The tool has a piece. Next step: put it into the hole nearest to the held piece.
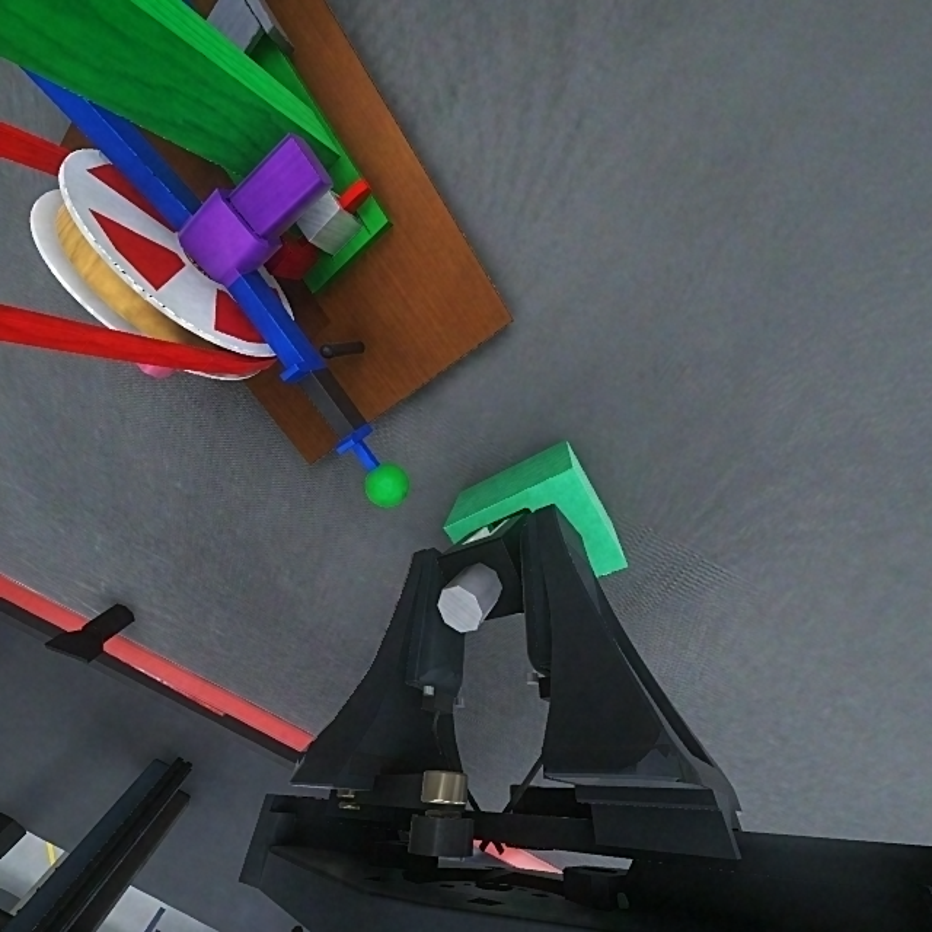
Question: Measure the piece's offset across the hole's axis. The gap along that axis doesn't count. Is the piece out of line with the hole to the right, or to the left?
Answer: left

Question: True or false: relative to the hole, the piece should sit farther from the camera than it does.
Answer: True

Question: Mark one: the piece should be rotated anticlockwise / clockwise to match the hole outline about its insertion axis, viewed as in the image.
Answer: anticlockwise

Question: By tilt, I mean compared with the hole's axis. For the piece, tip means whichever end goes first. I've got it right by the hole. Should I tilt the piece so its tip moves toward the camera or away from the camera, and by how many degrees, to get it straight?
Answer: Tip toward the camera, 10°

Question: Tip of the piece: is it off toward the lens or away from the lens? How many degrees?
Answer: Away from the lens, 10°

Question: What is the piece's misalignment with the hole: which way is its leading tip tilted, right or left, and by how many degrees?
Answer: Right, 15 degrees

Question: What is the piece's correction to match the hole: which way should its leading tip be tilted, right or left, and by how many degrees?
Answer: Left, 15 degrees

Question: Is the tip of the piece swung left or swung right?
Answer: It's swung right.
